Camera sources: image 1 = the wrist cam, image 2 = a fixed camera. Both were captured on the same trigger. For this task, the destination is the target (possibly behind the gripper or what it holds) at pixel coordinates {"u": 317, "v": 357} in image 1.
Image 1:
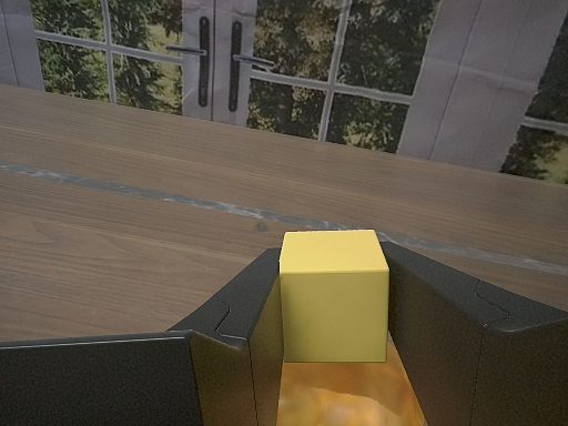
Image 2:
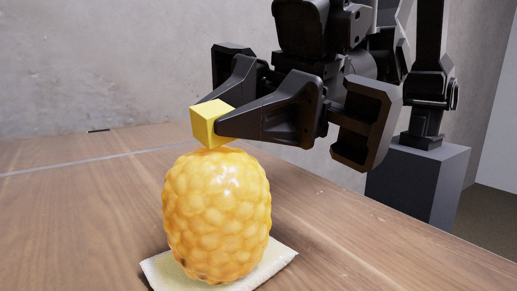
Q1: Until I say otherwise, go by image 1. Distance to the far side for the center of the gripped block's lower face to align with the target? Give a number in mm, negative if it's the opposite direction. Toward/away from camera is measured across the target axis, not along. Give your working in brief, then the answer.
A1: Image 1: lower end at (332, 333), target at (317, 357)
Image 2: lower end at (215, 137), target at (220, 147)
Let g be the gap along the axis, d the offset away from image 1's camera, and s the offset to the right in image 1
s ≈ 2.5 mm
In image 1 it looks 7.0 mm out along the axis: 0.69 g + 0.72 d - 0.01 s = 7.0
In image 2 it looks 7.0 mm out along the axis: 0.95 g - 0.1 d + 0.28 s = 7.0
Solving: g = 7.0 mm, d = 3.1 mm
So: -3.1
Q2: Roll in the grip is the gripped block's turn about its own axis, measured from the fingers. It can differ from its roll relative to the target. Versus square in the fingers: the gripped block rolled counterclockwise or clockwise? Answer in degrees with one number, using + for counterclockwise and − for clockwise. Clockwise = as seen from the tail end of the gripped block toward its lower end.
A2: -5
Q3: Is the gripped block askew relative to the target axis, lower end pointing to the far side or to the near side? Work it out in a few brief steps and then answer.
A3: If it were straight, the gripped block would be seen about 47° from end-on
It's seen about 55° from end-on
Its tail end leans 55 - 47 = 8° to the far side, so its lower end points to the near side
So: Near side
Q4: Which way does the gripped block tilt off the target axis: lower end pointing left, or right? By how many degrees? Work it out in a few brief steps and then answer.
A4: Lower end at (332, 333)
20 mm back along its center line: (331, 264)
If it were straight, that would be at (348, 272)
The difference has a component of 19.1 px left
At about 4.12 px/mm, that's 19.1 / 4.12 = 4.6 mm
Its tail end leans asin(4.6 / 20) = 13° that way, so its lower end points right
So: 13 deg right
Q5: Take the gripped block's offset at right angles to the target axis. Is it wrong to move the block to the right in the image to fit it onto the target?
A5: Yes
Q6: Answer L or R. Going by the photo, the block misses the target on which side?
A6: R
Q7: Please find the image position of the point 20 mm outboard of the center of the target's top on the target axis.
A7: (331, 299)
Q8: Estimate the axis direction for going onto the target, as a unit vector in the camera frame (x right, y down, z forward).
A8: [-0.13, 0.87, 0.47]
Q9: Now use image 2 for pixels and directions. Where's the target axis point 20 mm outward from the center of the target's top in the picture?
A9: (219, 121)
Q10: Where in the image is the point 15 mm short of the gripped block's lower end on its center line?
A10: (213, 120)
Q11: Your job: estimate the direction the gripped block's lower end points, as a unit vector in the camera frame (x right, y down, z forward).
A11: [0.00, 0.84, 0.54]
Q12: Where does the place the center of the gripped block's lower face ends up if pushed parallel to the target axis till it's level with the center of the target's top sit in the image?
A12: (215, 146)
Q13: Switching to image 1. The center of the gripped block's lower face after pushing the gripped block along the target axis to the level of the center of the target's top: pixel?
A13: (328, 351)
